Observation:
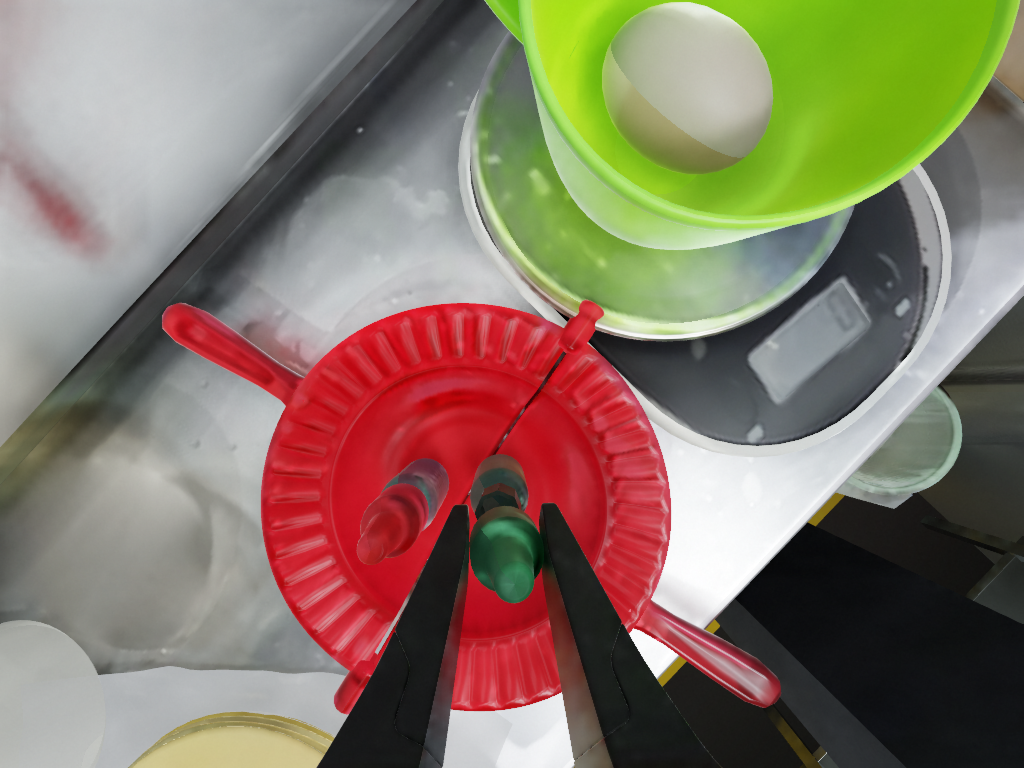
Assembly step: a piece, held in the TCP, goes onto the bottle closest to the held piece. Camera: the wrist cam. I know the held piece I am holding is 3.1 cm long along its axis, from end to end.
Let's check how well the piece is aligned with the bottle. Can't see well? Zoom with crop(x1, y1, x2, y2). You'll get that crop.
crop(410, 480, 580, 650)
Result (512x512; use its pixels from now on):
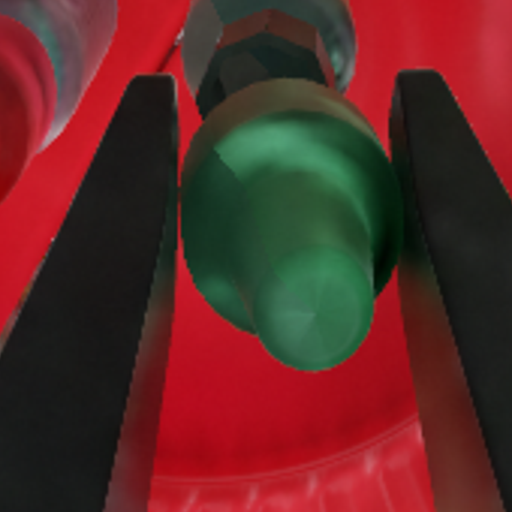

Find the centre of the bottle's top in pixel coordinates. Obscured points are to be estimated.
(263, 100)

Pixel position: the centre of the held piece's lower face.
(283, 179)

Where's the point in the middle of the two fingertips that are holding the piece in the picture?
(271, 99)

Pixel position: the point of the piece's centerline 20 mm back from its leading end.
(290, 254)

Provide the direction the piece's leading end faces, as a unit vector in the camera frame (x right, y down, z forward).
[-0.05, 0.09, 0.99]

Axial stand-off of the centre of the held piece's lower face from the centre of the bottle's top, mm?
19 mm

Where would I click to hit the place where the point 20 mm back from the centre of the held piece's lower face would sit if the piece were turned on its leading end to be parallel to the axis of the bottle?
(273, 275)

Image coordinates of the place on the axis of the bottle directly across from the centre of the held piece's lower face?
(253, 162)

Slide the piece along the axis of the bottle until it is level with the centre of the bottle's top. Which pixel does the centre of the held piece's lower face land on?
(290, 115)

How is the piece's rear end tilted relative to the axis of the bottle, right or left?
right

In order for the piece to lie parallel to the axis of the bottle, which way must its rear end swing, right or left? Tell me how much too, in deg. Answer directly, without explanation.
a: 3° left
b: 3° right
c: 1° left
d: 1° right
a

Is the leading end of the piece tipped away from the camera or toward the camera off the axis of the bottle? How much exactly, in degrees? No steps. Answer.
5° away

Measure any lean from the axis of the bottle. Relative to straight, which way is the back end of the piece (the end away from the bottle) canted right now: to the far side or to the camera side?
Camera side

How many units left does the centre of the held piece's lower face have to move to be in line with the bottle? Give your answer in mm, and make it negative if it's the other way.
3

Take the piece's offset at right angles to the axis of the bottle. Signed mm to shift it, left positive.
3 mm

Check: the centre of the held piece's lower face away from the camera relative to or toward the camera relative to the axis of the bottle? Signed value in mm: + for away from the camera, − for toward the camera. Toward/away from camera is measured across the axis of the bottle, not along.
1

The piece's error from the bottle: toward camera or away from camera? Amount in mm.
Away from camera, 1 mm.

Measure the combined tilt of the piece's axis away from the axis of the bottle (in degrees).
6
